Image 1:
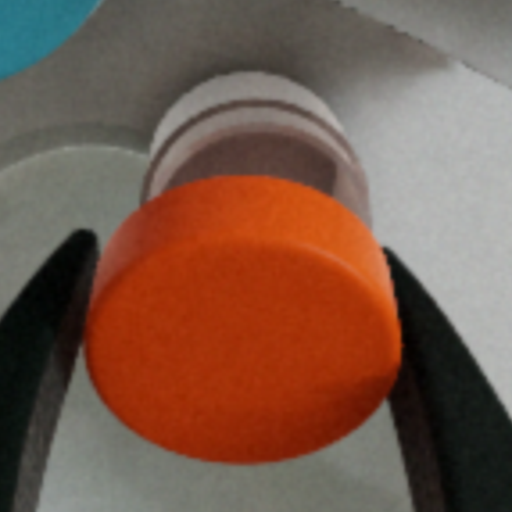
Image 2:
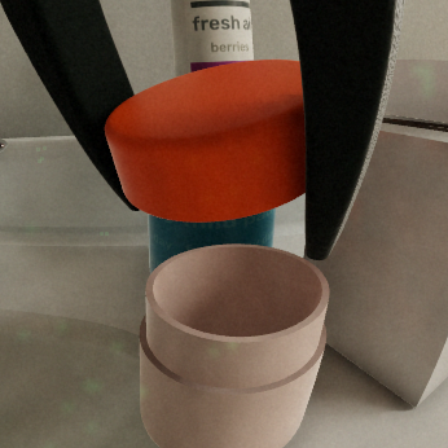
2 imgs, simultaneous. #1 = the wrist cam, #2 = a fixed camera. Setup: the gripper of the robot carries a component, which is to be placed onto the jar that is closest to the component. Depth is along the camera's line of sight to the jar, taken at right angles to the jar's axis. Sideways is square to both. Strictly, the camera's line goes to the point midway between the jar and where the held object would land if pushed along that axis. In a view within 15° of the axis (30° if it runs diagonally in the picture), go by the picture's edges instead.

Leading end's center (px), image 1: (242, 299)
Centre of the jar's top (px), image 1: (258, 234)
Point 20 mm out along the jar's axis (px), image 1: (263, 269)
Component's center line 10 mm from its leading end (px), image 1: (242, 336)
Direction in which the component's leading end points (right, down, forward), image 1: [0.06, -0.66, 0.74]
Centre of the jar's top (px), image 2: (238, 283)
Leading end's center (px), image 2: (228, 157)
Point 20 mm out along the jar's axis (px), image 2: (242, 216)
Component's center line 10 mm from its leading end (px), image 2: (220, 121)
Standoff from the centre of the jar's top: 34.6 mm
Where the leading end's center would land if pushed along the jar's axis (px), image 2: (224, 278)
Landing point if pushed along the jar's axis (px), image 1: (237, 234)
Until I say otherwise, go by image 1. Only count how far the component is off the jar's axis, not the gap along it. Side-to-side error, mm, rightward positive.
-4.6 mm
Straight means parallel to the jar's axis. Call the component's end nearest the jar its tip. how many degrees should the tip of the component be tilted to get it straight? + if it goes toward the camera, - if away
-15°
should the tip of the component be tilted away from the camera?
yes
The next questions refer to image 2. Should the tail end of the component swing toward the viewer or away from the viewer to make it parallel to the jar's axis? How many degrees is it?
13 degrees away
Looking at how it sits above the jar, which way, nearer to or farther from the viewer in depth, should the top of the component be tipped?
Away from the viewer
